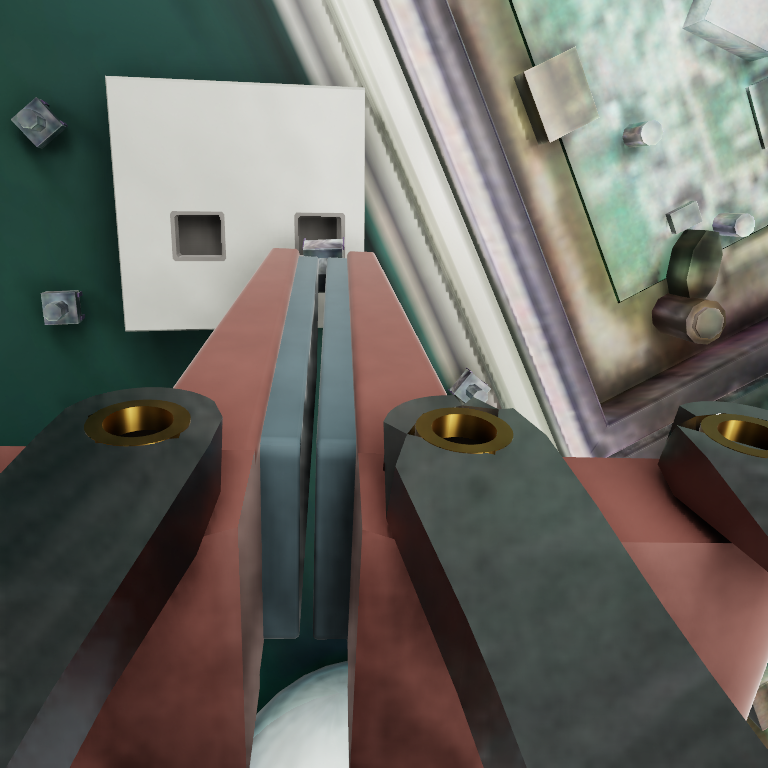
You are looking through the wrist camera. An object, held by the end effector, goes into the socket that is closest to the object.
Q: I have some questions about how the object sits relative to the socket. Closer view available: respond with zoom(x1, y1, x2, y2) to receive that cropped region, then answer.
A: zoom(240, 190, 370, 320)
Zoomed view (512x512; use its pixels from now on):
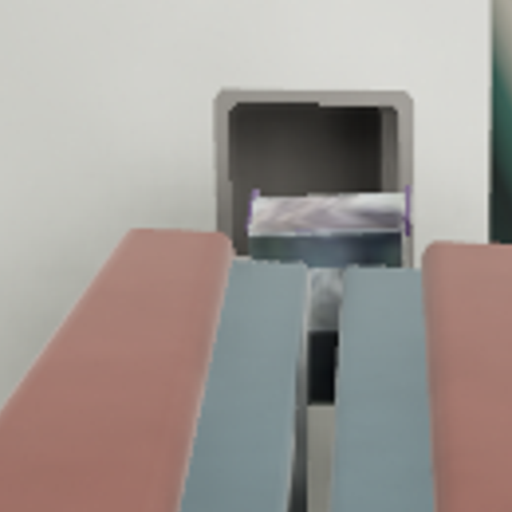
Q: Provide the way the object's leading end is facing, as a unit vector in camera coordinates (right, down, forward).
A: [-0.02, -0.59, 0.81]
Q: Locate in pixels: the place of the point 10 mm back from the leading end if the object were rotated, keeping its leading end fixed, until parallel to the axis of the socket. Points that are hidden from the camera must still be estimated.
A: (365, 263)
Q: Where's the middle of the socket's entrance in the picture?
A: (315, 185)
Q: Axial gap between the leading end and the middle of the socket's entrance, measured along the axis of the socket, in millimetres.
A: Unclear when looking along the axis: about 4 to 18 mm. A look from the side would settle it.
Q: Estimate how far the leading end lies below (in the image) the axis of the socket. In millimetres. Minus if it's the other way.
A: 2.2
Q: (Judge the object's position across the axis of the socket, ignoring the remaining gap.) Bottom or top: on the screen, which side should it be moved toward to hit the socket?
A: top
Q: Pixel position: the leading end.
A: (336, 247)
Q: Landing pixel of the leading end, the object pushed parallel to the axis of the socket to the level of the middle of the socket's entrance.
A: (317, 237)
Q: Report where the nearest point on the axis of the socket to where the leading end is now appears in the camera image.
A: (334, 192)
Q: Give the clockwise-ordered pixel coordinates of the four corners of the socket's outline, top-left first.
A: (229, 103), (399, 105), (399, 265), (231, 265)
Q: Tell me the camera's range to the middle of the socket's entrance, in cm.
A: 12.3 cm
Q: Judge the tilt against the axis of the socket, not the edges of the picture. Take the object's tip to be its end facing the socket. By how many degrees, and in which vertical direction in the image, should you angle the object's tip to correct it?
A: 22° down
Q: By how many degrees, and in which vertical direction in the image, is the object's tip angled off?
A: 22° up
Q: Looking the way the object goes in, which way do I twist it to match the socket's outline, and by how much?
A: Clockwise, 4°
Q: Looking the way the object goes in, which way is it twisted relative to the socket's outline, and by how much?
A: Counterclockwise, 4°
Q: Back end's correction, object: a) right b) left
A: a
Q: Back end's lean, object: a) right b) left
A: b
